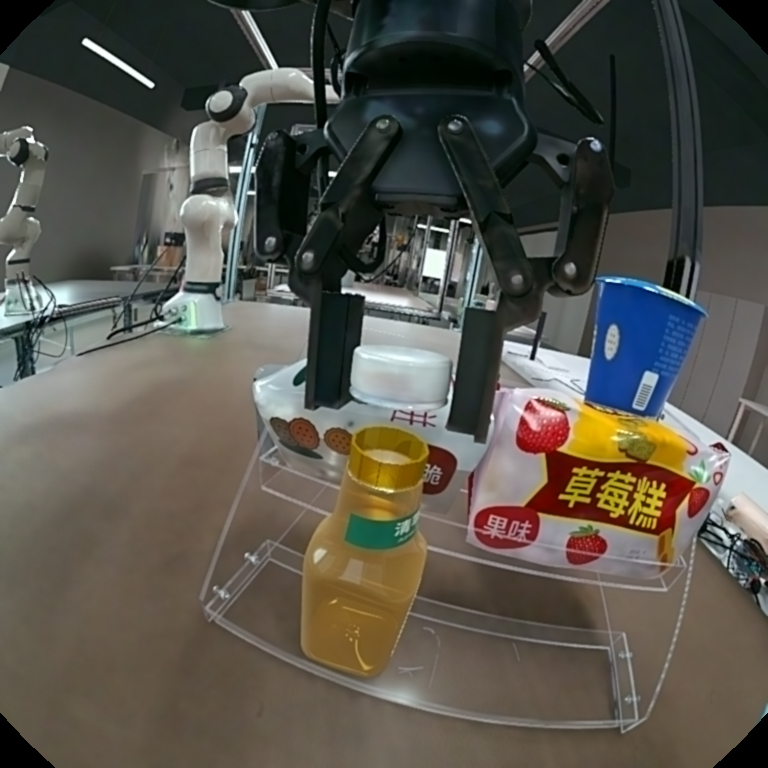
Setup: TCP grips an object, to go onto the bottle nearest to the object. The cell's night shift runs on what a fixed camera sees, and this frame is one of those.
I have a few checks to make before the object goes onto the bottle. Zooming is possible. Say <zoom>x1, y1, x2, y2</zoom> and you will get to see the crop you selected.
<zoom>340, 300, 550, 510</zoom>
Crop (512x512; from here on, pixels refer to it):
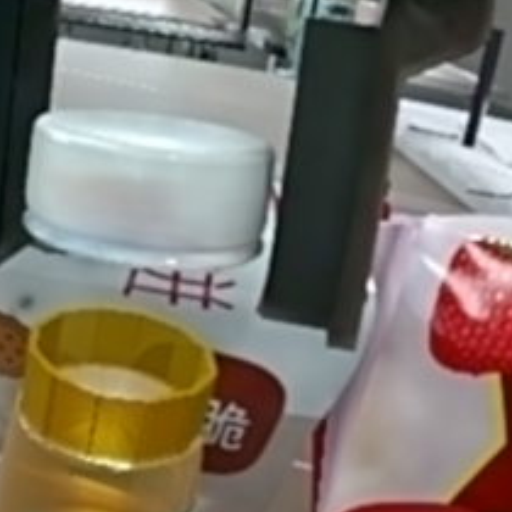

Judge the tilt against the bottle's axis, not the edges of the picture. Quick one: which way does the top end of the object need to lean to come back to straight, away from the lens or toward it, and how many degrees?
Toward the lens, 5°

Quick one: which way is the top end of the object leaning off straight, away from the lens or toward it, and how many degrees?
Away from the lens, 5°

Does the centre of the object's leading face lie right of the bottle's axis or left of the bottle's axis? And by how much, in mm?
left, 0.2 mm

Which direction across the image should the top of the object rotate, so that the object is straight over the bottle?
Right
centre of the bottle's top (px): [122, 348]
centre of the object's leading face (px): [143, 232]
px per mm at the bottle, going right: 5.8
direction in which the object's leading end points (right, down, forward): [-0.11, 0.97, 0.23]
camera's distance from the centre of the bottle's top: 14.6 cm
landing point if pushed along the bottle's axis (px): [121, 350]
